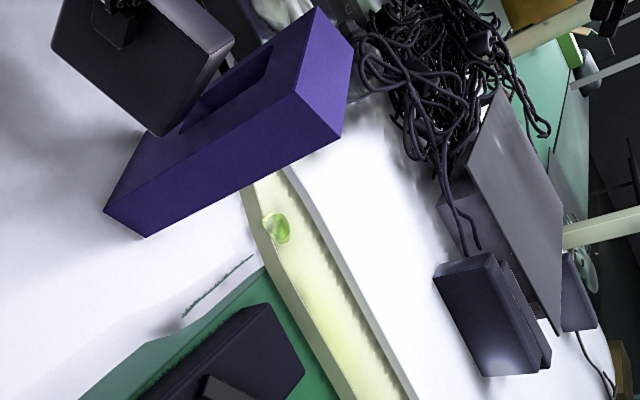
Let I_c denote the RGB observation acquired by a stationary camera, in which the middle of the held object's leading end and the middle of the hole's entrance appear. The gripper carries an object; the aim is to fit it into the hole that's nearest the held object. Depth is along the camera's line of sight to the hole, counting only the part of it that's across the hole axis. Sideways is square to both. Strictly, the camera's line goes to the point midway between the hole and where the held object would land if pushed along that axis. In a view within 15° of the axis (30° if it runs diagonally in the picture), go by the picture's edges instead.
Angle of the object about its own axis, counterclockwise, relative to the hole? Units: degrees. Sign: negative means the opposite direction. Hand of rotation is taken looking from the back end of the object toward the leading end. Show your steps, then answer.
Across its leading end, its midline runs from (174, 129) to (226, 48)
Matched to the hole, that would run from (174, 129) to (225, 48)
So it's rolled about 1° counterclockwise
Answer: 1
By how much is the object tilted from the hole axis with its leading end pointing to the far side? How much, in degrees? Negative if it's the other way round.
-23
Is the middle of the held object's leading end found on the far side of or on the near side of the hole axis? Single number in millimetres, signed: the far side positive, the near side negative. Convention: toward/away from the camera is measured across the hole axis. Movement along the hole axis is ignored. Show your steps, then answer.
Leading end at (197, 92), hole at (224, 91)
Gap along the axis ≈ 13.5 mm
Pushed straight in, it lands at (217, 109)
Its miss has a component of 6.9 px to the near side
Scale that way ≈ 0.53 px/mm
Offset = 6.9 / 0.53 = 13.0 mm
Answer: -13.0
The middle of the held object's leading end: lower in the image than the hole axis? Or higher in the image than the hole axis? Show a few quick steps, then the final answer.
Leading end at (197, 92), hole at (224, 91)
Gap along the axis ≈ 13.5 mm
Pushed straight in, it lands at (217, 109)
Its miss has a component of 18.3 px toward the bottom of the picture
Scale that way ≈ 1.83 px/mm
Offset = 18.3 / 1.83 = 10.0 mm
Answer: lower
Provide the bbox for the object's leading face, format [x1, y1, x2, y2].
[160, 39, 238, 140]
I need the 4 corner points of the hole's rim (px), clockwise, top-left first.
(193, 101), (275, 41), (262, 78), (176, 137)
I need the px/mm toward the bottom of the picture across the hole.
1.8
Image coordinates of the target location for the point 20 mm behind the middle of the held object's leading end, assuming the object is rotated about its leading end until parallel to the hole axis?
(166, 65)
